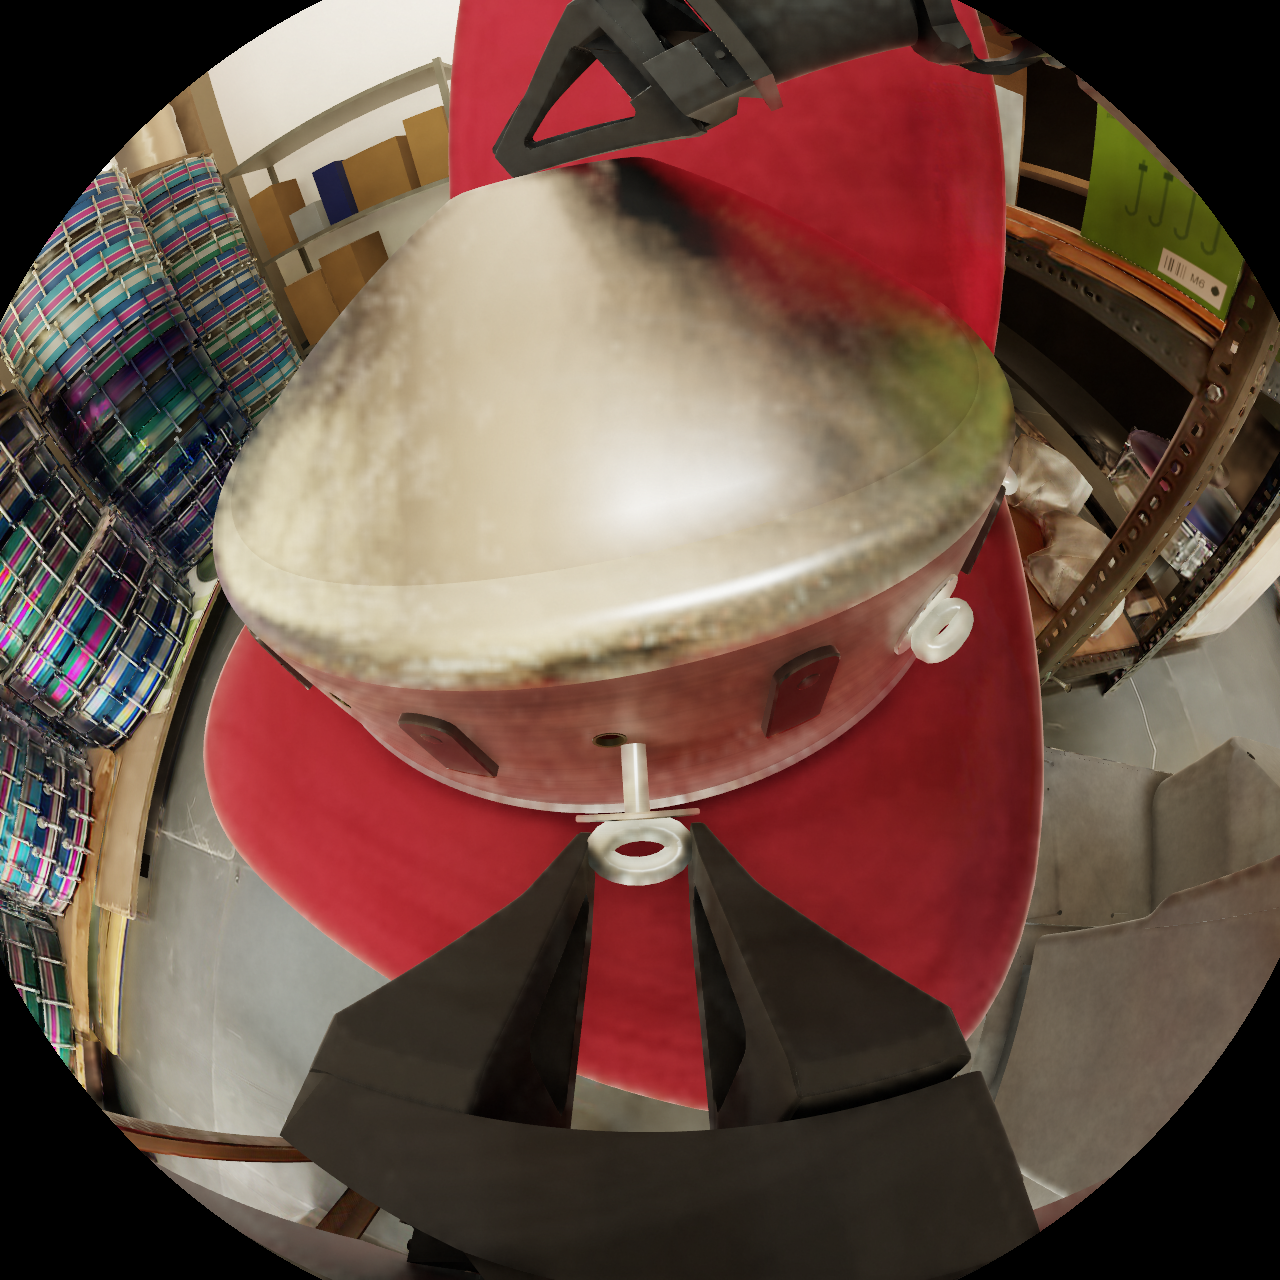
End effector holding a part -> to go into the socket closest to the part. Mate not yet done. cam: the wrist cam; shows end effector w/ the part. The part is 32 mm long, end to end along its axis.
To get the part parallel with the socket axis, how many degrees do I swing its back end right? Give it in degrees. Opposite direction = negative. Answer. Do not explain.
1.1
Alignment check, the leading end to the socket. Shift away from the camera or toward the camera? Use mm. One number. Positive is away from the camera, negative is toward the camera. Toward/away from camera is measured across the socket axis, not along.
-0.6
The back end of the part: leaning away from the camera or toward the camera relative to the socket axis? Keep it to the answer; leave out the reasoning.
Away
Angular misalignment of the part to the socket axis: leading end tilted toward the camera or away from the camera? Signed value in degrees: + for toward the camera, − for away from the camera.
14.0
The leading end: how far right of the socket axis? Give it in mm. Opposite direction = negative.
5.1
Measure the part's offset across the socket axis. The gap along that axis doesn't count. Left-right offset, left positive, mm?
-5.1 mm
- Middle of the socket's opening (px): (609, 741)
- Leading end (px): (633, 745)
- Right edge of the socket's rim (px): (623, 740)
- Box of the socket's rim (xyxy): [595, 735, 623, 746]
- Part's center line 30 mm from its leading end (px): (641, 878)
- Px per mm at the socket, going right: 4.5
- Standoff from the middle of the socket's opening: 1.1 mm
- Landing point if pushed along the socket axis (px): (632, 740)
